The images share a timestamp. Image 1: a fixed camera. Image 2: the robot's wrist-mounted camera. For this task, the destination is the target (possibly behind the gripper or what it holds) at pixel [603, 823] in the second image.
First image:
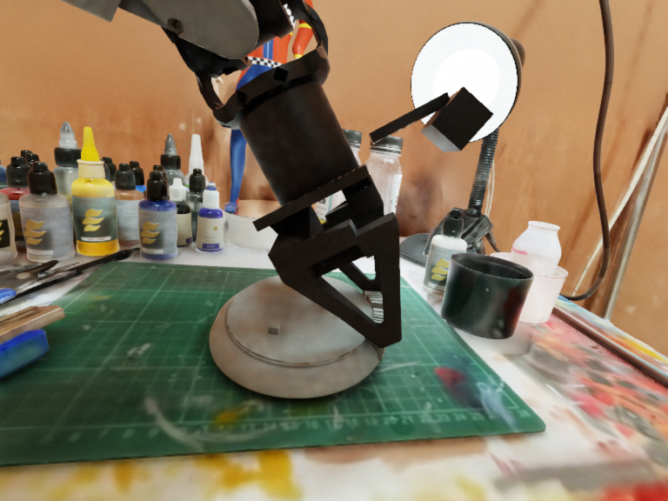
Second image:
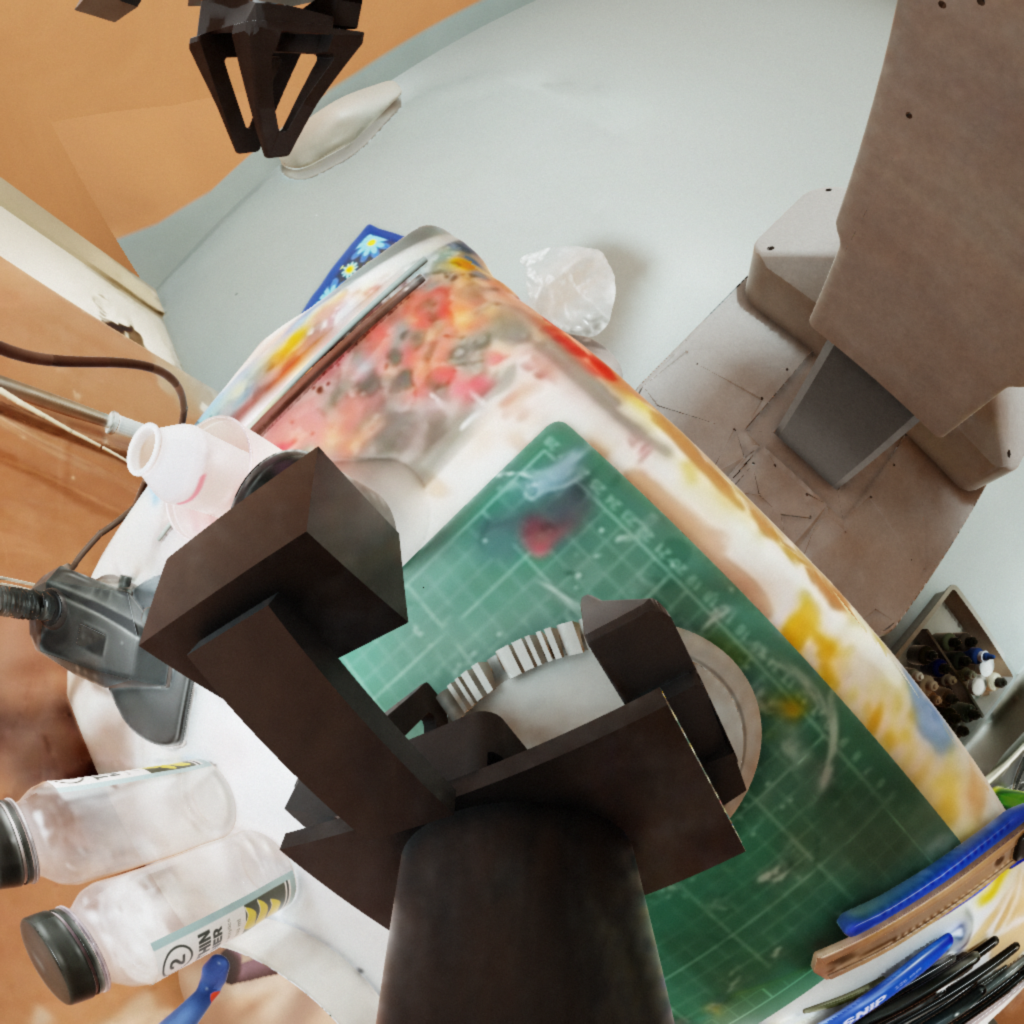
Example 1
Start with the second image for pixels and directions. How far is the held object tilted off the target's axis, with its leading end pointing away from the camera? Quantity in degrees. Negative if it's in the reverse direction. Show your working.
If it were straight, the held object would be seen about 17° from end-on
It's seen about 17° from end-on
Its tail end leans 17 - 17 = 0°
Final answer: 0

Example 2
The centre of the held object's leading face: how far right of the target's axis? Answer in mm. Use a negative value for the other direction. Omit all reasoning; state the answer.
-15.4

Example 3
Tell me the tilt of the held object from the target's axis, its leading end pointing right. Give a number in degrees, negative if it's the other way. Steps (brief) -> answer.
Leading end at (583, 770)
10 mm back along its center line: (580, 777)
If it were straight, that would be at (580, 776)
The difference has a component of 0.2 px left
At about 2.47 px/mm, that's 0.2 / 2.47 = 0.1 mm
Its tail end leans asin(0.1 / 10) = 1° that way, so its leading end points right
Final answer: 1

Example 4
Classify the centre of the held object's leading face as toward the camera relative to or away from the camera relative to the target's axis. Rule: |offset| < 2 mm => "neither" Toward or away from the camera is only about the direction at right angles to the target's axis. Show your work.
The second image: leading end at (583, 770), target at (603, 823)
The first image: leading end at (302, 323), target at (267, 320)
Let g be the gap along the axis, d the offset away from the second image's camera, and s the offset to the right in the second image
s ≈ -15.4 mm
In the second image it looks -20.7 mm out along the axis: 0.37 g + 0.93 d + 0.08 s = -20.7
In the first image it looks -1.4 mm out along the axis: 0.87 g + 0.41 d - 0.28 s = -1.4
Solving: g = 4.1 mm, d = -22.5 mm
Final answer: Toward
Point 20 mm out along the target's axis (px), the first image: (268, 296)
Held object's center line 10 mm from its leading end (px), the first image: (303, 311)
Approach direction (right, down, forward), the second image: [0.25, 0.21, 0.95]
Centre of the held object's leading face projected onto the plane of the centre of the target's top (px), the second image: (584, 767)
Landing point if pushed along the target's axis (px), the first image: (302, 328)
